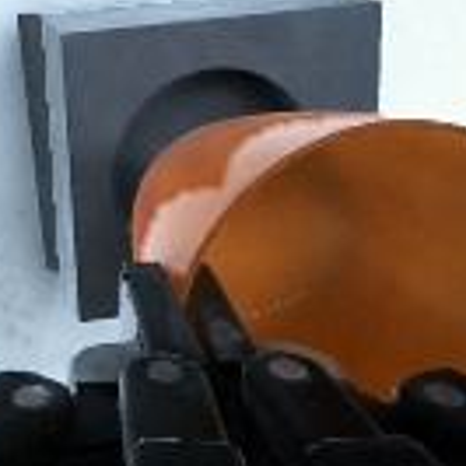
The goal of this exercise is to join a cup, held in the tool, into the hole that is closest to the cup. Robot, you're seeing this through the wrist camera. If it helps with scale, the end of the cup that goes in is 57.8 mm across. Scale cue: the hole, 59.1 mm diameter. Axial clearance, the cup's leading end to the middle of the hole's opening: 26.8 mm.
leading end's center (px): [225, 215]
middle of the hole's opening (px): [215, 170]
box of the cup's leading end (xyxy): [130, 119, 318, 308]
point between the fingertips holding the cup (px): [160, 312]
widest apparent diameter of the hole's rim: 211 px
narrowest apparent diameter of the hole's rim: 190 px
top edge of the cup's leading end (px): [228, 119]
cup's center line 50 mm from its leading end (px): [314, 285]
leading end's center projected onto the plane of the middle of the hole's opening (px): [192, 180]
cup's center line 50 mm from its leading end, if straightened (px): [313, 306]
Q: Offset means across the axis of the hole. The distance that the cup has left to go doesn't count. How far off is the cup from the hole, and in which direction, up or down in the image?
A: 3 mm down
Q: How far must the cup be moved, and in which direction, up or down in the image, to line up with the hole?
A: 3 mm up
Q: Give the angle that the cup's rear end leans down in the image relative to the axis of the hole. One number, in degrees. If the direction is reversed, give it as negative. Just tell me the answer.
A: -5
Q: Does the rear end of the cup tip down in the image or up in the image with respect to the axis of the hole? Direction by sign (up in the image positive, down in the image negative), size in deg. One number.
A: 5
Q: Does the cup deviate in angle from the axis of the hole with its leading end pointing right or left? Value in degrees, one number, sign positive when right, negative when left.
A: 0
